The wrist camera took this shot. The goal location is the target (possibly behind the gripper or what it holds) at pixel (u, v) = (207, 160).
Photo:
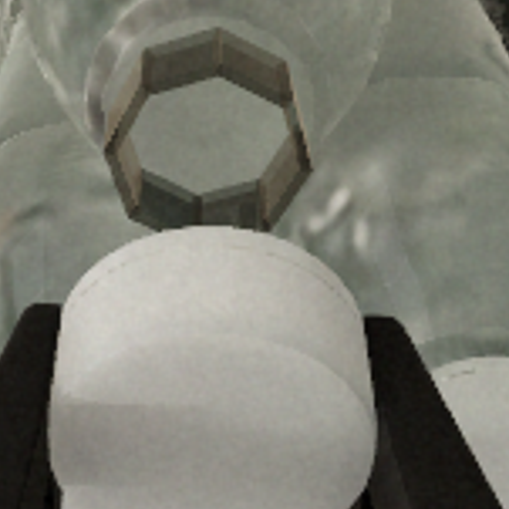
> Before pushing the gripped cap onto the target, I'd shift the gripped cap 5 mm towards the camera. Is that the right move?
Not yet. Swing the gripped cap's tail end 5° towards the camera, pivoting on its leading end. Then make that move, and push it straight on.

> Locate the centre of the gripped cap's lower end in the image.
(208, 346)

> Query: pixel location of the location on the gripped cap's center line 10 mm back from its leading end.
(209, 423)

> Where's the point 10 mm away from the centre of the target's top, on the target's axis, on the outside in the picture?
(208, 205)

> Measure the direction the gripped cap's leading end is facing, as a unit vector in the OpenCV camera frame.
[0.06, -0.62, 0.78]

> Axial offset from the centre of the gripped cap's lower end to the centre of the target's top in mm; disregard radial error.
27 mm

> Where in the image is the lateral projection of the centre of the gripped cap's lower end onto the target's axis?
(209, 299)

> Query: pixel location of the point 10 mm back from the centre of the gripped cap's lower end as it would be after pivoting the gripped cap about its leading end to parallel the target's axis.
(209, 416)

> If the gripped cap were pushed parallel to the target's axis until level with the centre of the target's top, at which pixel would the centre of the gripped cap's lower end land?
(207, 202)
